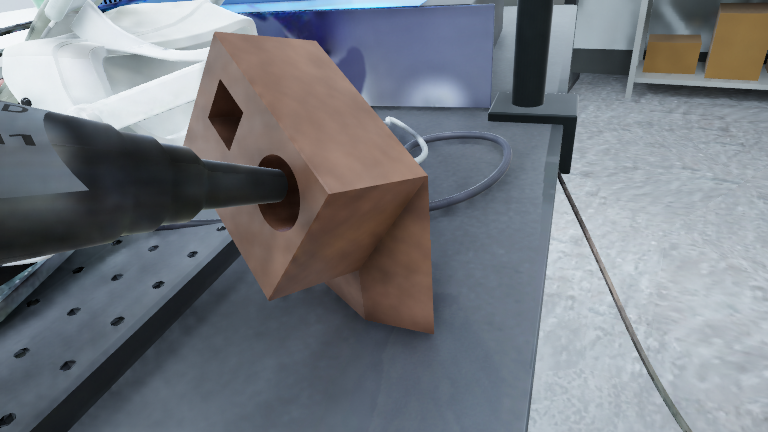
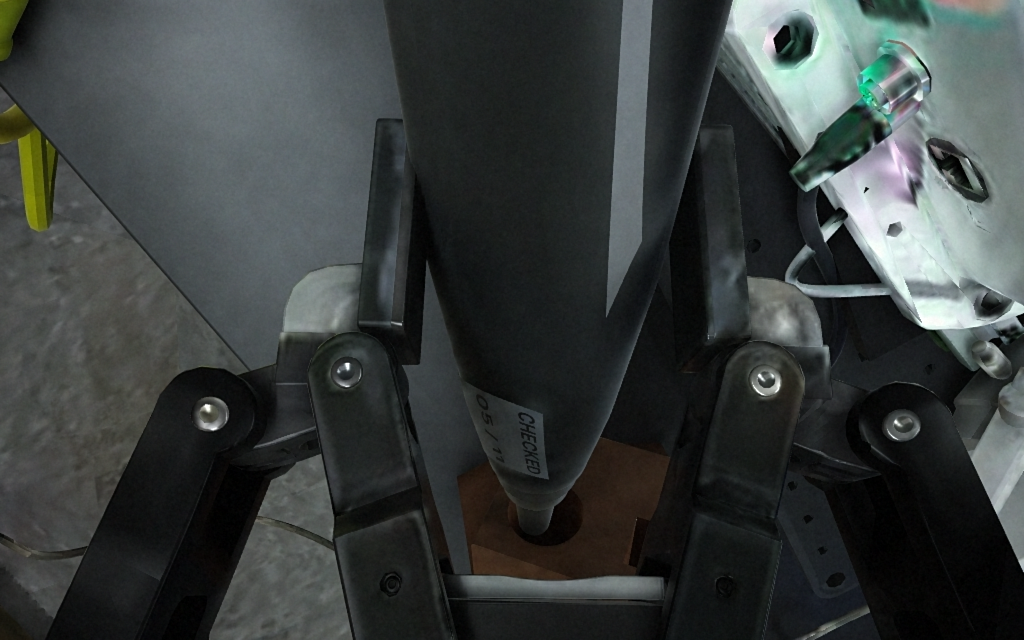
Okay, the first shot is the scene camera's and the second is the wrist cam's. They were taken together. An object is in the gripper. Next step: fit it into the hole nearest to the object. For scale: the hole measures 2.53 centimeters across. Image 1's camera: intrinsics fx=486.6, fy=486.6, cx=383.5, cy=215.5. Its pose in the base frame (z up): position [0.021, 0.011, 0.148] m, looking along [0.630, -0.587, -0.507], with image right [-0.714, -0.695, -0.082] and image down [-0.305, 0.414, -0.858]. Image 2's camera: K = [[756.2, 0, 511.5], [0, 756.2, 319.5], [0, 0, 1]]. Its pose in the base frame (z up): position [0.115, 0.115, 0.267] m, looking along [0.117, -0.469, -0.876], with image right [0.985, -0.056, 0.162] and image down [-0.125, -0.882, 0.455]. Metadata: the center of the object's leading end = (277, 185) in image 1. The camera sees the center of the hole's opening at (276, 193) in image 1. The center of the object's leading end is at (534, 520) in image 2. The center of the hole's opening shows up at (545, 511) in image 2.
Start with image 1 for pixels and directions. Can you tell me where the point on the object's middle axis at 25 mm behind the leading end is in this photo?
(201, 184)
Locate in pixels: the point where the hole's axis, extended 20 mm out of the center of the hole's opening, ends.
(218, 203)
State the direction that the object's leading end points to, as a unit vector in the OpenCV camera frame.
[0.65, -0.04, 0.76]
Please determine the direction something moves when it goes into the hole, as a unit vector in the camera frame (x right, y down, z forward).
[0.69, -0.18, 0.70]
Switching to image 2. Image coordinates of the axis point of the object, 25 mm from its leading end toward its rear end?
(535, 486)
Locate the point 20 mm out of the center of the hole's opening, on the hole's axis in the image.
(546, 476)
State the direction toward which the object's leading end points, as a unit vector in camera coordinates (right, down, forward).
[0.01, 0.62, 0.79]
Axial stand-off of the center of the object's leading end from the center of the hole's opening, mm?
2.9 mm
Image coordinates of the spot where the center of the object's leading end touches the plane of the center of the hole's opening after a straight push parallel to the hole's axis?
(534, 525)
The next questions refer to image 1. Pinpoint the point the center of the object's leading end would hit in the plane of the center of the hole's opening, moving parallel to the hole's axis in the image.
(285, 184)
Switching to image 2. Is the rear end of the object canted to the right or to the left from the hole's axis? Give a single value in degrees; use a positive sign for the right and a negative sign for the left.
0
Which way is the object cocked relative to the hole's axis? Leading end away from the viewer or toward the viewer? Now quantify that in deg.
9° away
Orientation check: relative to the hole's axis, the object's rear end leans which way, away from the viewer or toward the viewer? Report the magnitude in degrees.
9° toward
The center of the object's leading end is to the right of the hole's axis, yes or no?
no
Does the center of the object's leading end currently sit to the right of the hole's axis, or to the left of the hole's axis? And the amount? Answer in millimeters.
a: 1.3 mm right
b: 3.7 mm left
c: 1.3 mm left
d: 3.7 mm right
b
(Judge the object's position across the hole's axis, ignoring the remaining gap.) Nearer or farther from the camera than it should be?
nearer
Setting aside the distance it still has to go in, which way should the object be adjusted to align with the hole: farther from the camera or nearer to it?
Farther
